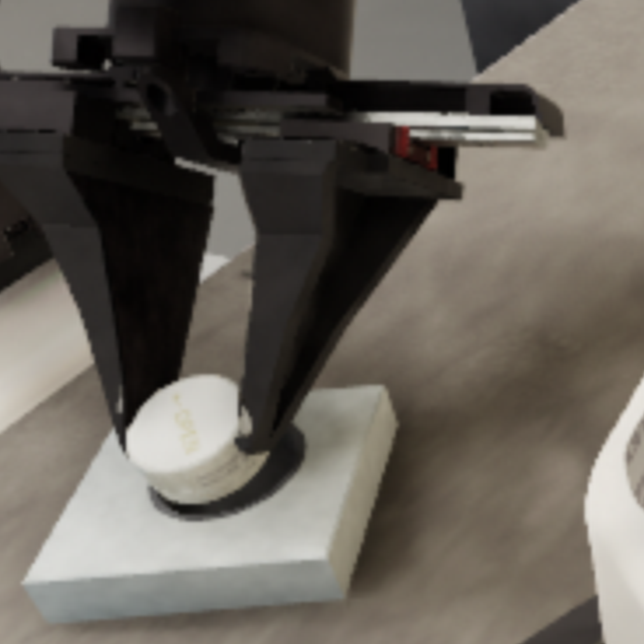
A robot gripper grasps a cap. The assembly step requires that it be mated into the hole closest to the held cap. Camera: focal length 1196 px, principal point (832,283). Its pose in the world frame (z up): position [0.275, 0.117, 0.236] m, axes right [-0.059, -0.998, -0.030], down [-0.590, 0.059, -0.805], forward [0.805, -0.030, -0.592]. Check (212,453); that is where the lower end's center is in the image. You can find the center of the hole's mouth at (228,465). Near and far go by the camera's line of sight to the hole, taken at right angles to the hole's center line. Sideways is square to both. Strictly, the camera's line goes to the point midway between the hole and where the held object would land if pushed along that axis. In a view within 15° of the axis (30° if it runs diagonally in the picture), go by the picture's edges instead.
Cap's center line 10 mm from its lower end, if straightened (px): (199,425)
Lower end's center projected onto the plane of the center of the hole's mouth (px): (219,467)
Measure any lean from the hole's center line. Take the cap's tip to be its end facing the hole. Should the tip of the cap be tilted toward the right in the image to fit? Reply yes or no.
no
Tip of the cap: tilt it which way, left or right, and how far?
9.2° to the left
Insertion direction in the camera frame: [0.03, 0.81, 0.59]
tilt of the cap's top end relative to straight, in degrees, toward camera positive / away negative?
+10.7°
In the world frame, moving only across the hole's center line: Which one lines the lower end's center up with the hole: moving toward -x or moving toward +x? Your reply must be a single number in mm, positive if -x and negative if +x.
-0.3
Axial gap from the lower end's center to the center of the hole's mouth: 5.1 mm
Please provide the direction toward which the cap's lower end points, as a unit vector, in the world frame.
[0.24, -0.03, -0.97]
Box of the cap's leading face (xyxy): [152, 405, 271, 504]
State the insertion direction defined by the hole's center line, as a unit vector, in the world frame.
[0.00, 0.00, -1.00]
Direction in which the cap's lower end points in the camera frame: [0.05, 0.64, 0.77]
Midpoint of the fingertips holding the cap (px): (199,452)
